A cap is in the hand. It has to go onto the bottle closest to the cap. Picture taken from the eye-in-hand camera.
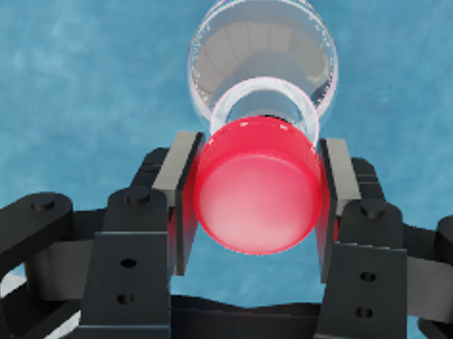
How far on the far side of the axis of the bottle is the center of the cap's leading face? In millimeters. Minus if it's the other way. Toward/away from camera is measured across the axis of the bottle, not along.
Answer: -1.6
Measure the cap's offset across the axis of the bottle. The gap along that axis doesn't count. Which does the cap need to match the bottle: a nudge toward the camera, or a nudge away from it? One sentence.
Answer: It needs a nudge away from the camera.
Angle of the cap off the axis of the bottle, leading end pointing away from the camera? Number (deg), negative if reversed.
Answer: -4
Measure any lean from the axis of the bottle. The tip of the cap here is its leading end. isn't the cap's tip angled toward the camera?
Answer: yes
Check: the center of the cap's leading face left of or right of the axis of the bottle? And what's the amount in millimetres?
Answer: left, 1.8 mm
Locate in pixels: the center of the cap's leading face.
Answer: (259, 171)
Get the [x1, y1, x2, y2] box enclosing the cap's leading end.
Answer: [199, 116, 319, 220]
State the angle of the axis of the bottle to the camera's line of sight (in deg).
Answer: 23°
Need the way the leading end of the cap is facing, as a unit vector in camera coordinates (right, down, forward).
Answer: [0.02, -0.35, 0.94]
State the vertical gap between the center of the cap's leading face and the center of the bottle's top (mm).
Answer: 16.4 mm
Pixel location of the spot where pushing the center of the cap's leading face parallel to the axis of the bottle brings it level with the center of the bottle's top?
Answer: (259, 146)
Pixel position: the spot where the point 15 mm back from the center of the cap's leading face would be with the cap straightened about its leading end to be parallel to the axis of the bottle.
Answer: (259, 198)
